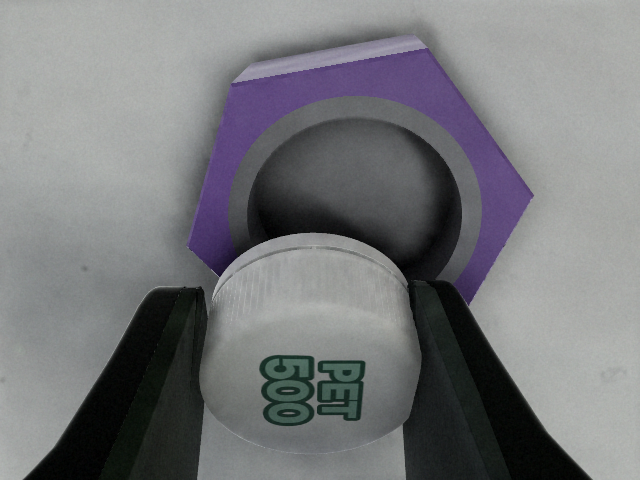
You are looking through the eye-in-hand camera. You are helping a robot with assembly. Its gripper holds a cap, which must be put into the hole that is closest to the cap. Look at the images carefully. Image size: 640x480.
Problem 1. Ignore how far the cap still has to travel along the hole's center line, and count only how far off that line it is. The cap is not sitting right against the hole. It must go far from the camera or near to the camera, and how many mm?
Near to the camera, by 13.6 mm.
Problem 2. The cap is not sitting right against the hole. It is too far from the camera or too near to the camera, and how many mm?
Too far from the camera, by 13.6 mm.
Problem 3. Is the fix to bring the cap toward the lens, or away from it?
Toward the lens, 13.6 mm.
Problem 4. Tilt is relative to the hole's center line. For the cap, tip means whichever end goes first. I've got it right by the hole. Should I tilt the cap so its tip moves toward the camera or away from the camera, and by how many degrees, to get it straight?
Tip away from the camera, 9.1°
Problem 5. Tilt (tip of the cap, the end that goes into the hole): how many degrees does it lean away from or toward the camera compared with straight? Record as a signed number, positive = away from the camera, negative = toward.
-9.1°
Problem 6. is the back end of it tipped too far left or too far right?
right
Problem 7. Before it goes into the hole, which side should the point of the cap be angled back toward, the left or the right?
It should be angled back toward the right.
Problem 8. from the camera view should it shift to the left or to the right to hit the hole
to the right
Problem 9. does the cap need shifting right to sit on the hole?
yes
